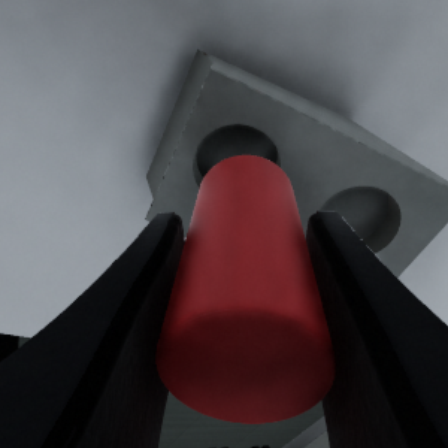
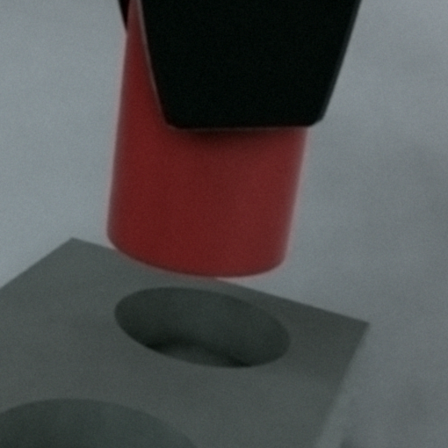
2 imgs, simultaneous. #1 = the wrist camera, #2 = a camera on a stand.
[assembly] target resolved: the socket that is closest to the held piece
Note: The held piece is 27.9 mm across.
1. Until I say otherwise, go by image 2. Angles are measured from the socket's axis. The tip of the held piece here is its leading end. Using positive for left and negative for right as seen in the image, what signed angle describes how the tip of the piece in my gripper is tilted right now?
-3°

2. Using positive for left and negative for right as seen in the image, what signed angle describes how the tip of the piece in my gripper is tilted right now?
-3°

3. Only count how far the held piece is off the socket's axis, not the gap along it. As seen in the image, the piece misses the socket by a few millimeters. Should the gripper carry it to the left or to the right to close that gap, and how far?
To the right, 3.4 mm

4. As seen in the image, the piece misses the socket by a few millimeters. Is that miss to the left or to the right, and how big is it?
To the left, 3.4 mm

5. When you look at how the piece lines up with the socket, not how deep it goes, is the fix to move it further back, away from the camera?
Yes

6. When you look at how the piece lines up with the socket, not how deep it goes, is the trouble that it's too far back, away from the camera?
No

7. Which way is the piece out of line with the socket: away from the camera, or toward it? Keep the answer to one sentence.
It is out of line toward the camera.
